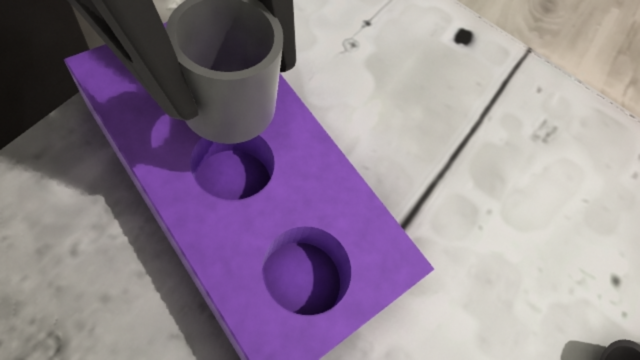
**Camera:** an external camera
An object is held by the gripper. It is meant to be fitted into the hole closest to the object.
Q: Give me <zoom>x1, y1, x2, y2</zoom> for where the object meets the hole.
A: <zoom>130, 0, 370, 240</zoom>
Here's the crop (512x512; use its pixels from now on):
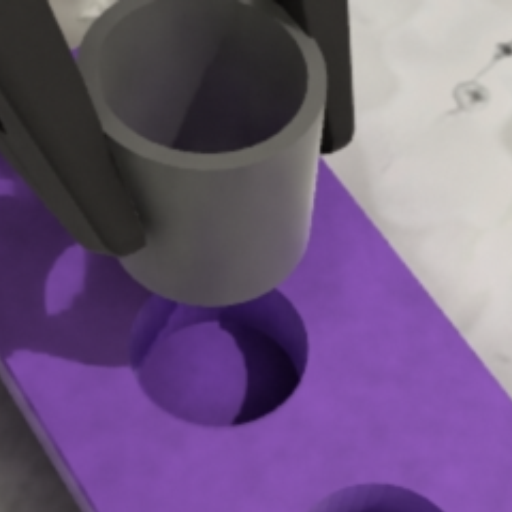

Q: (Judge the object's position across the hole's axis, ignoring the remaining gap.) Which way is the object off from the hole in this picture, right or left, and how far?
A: Left, 0.9 mm

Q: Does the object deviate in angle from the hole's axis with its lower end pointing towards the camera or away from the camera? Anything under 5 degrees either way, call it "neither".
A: neither

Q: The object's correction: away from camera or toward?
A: Toward the camera.

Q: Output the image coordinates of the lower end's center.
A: (210, 220)

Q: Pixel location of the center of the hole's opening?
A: (219, 345)

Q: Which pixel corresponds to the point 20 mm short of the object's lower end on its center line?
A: (205, 100)

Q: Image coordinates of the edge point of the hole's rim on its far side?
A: (218, 270)

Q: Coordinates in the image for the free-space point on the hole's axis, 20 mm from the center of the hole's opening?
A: (219, 264)

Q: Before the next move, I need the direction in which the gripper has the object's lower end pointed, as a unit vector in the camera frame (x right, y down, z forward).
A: [-0.16, 0.43, 0.89]

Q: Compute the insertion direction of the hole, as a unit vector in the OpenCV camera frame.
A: [-0.17, 0.43, 0.89]

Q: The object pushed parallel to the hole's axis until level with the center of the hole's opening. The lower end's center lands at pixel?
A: (212, 313)

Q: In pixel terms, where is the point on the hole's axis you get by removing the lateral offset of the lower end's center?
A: (219, 256)

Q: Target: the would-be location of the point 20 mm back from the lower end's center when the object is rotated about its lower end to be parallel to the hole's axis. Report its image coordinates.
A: (207, 100)
